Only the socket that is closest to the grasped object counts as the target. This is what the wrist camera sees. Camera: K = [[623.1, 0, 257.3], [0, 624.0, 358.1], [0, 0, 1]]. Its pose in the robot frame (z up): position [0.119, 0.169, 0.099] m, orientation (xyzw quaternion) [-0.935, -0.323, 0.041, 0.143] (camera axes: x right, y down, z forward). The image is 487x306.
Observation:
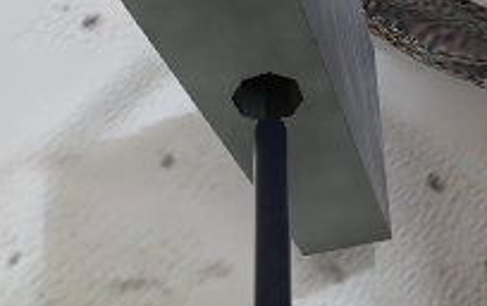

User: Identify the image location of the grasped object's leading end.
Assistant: [270, 130]

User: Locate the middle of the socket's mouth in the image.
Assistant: [267, 98]

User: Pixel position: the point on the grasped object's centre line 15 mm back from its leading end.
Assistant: [271, 199]

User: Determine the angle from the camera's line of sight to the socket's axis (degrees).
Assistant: 50.4

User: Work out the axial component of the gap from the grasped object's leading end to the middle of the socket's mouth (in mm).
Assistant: 5.5

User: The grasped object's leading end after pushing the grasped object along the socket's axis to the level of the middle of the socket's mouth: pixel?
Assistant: [269, 100]

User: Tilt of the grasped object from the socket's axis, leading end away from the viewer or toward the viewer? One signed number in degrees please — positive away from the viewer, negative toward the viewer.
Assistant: 14.3

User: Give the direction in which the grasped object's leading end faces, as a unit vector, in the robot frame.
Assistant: [-0.59, 0.77, -0.25]

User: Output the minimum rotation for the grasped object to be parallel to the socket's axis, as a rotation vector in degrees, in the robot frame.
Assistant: [11, 9, 1]

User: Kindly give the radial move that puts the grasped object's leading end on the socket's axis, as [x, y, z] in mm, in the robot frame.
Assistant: [-0.2, -0.2, 0.5]

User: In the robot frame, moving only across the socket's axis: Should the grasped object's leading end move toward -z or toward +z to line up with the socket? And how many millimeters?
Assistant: 0.5 mm +z
